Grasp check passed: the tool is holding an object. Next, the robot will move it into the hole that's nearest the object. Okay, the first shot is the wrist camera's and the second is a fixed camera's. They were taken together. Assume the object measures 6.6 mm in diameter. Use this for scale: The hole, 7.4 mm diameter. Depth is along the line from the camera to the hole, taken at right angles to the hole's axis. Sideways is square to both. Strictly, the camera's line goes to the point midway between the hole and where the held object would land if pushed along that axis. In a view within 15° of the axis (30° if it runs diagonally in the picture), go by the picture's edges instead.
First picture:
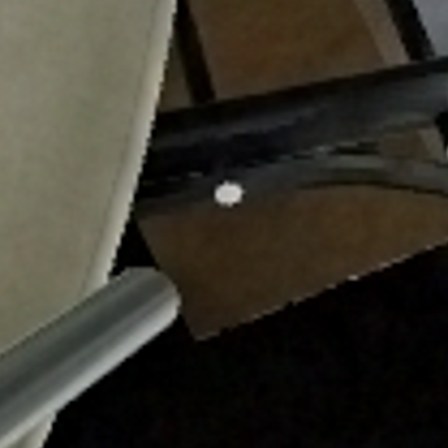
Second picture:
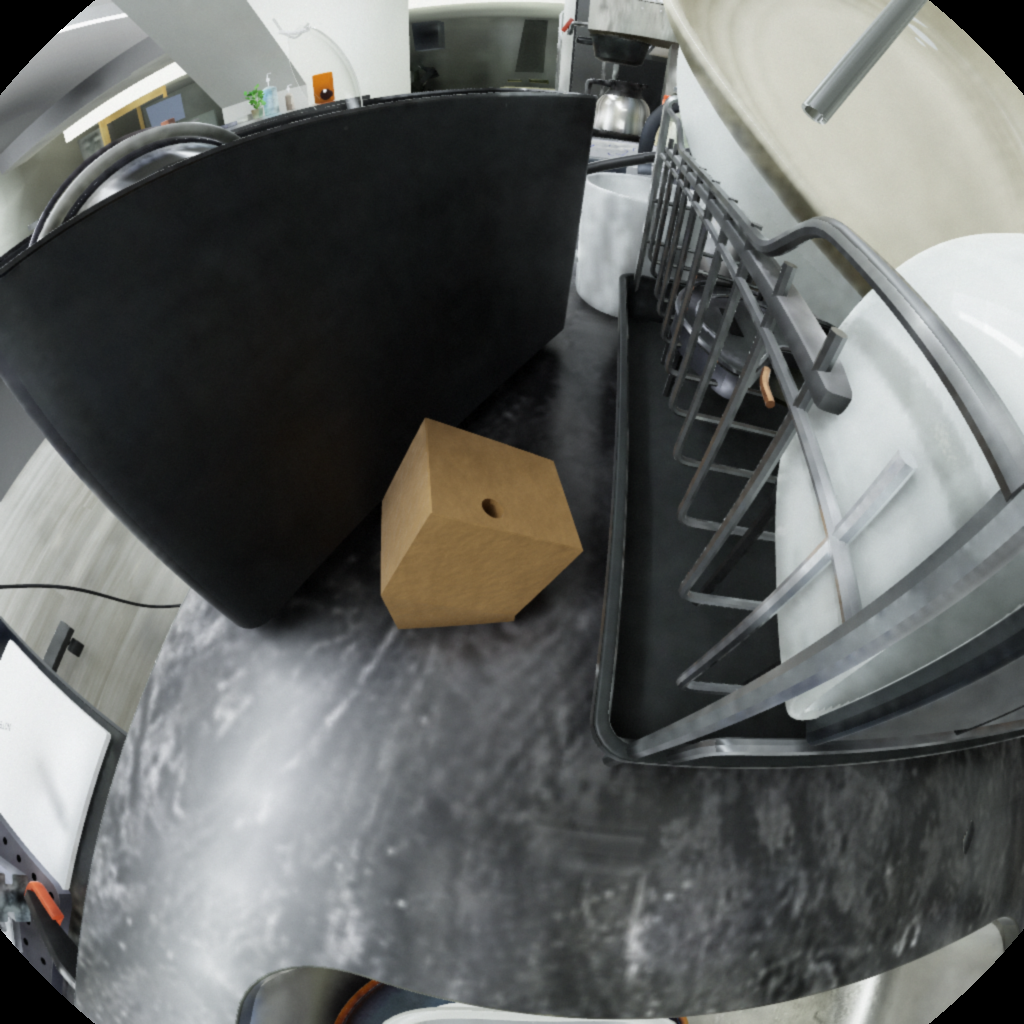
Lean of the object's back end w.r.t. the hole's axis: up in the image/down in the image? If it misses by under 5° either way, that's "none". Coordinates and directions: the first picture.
none

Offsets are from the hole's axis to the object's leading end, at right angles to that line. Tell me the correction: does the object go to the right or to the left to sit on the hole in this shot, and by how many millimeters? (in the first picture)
To the right, 1.7 millimeters

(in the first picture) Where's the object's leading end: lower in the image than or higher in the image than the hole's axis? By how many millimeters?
Higher, 2.1 mm

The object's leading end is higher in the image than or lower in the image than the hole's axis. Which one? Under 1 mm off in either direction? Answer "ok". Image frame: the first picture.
Higher

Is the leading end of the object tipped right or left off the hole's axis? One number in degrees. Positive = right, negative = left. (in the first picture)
2.4

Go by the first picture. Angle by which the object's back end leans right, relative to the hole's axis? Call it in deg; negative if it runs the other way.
-2.4
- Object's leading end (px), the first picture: (143,300)
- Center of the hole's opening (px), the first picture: (355,131)
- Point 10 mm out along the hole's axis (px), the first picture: (345,141)
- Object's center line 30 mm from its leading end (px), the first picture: (50,365)
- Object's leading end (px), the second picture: (814,113)
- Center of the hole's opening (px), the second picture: (493,508)
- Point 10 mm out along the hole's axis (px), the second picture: (510,485)
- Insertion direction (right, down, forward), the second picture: [-0.50, 0.63, 0.59]
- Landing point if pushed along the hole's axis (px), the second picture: (500,509)
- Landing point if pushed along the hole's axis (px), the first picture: (344,116)
